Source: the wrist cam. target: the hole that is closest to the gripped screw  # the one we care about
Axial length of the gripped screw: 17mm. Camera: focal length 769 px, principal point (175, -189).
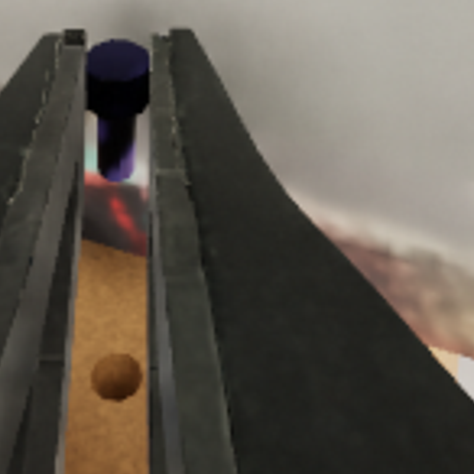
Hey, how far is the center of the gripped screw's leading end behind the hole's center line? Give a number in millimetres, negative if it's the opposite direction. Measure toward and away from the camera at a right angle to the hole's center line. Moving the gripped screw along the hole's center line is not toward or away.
3.7
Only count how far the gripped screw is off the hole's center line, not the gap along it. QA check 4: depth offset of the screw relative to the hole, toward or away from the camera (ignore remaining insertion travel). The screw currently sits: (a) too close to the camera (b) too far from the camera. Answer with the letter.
b
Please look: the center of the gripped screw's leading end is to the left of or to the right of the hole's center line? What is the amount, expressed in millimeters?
0.1 mm right
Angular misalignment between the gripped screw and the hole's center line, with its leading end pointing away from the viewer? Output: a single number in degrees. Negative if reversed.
5
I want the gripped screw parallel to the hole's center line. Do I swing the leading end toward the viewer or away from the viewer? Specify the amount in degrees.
5 degrees toward
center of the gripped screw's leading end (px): (116, 170)
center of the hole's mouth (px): (116, 376)
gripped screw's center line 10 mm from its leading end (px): (116, 105)
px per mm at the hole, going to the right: 7.6
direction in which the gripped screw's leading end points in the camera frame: [-0.03, 0.95, 0.30]
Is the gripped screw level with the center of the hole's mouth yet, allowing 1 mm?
no
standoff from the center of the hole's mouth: 28.4 mm
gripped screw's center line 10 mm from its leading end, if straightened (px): (116, 101)
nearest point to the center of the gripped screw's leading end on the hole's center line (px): (115, 190)
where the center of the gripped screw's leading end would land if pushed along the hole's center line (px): (117, 350)
